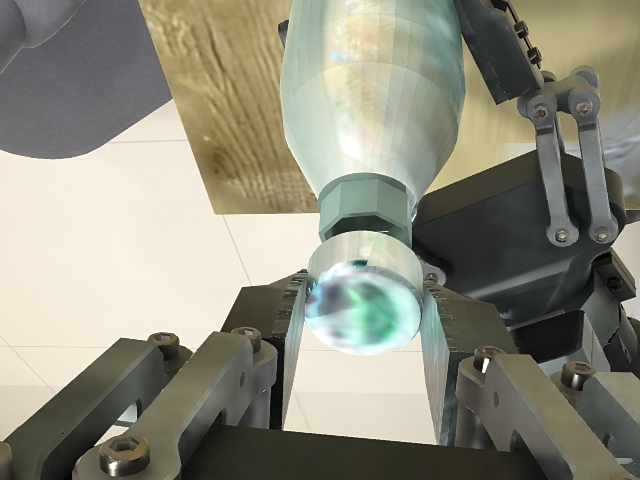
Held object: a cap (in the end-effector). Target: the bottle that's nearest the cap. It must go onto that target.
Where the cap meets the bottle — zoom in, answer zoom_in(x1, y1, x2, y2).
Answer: zoom_in(290, 170, 480, 360)
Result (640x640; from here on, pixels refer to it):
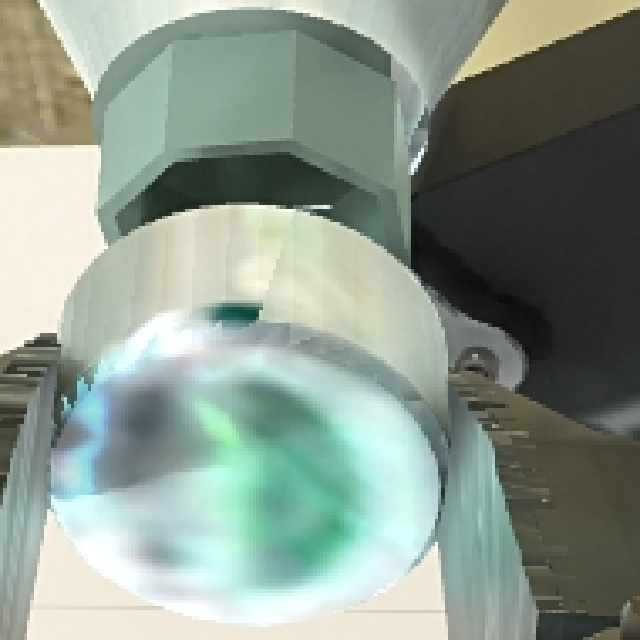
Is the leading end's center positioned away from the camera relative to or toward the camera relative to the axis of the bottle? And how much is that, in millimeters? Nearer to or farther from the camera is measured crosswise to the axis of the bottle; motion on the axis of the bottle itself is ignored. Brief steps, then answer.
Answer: Leading end at [250, 356], bottle at [253, 240]
Gap along the axis ≈ 9.7 mm
Pushed straight on, it lands at [256, 257]
Its miss has a component of 16.5 px away from the camera
Scale that way ≈ 7.81 px/mm
Offset = 16.5 / 7.81 = 2.1 mm
Answer: 2.1 mm away
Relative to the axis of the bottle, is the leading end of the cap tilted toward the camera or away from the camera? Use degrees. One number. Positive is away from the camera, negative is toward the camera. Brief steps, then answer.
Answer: If it were straight, the cap would be seen about 54° from end-on
It's seen about 41° from end-on
Its back end leans 54 - 41 = 13° toward the camera, so its leading end points away from the camera
Answer: 13
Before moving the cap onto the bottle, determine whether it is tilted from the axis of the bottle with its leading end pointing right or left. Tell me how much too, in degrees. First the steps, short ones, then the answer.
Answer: Leading end at [250, 356]
10 mm back along its center line: [245, 446]
If it were straight, that would be at [244, 466]
The difference has a component of 0.0 px right
At about 13.53 px/mm, that's 0.0 / 13.53 = 0.0 mm
Its back end leans asin(0.0 / 10) = 0° that way
Answer: 0°
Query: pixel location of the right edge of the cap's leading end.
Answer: [450, 368]
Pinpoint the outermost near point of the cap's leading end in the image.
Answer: [259, 199]
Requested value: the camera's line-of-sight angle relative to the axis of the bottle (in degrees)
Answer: 52
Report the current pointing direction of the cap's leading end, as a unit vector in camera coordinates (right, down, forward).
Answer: [0.08, -0.62, 0.78]
